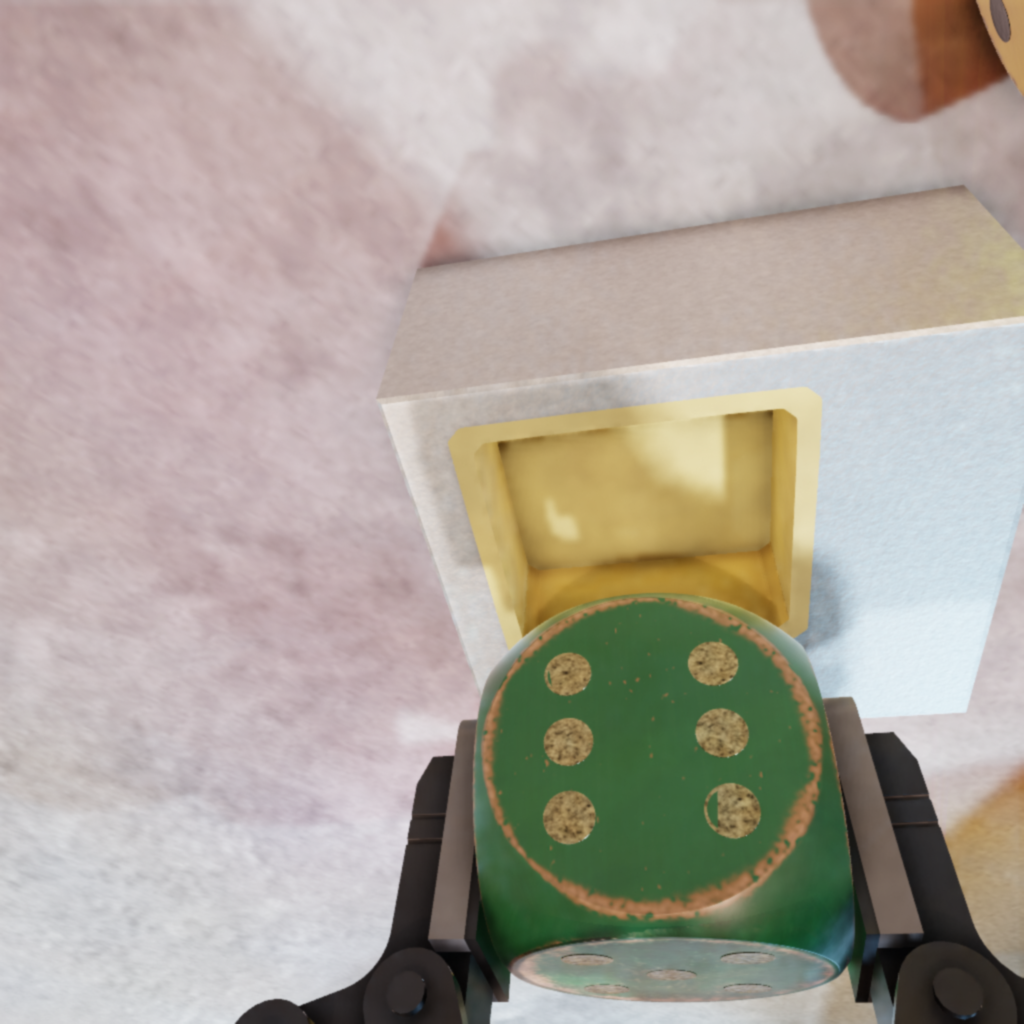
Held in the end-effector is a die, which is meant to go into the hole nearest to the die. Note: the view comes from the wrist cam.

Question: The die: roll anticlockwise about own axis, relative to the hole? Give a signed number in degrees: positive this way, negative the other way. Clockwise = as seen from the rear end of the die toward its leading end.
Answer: +1
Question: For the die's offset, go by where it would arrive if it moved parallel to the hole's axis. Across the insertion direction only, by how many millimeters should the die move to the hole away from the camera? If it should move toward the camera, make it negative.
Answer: -17.0 mm
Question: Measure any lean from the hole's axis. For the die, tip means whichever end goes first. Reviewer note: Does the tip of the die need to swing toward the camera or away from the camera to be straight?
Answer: The tip needs to swing 10° away from the camera.
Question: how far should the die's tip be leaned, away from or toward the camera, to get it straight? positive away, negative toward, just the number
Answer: +10°
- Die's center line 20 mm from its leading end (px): (655, 772)
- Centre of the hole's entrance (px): (642, 543)
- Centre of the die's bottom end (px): (647, 662)
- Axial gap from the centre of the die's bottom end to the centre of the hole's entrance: 12.9 mm
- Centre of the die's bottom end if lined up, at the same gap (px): (646, 597)
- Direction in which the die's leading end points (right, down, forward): [0.03, -0.78, 0.62]
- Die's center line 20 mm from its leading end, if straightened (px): (655, 762)
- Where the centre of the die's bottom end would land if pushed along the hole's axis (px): (643, 608)
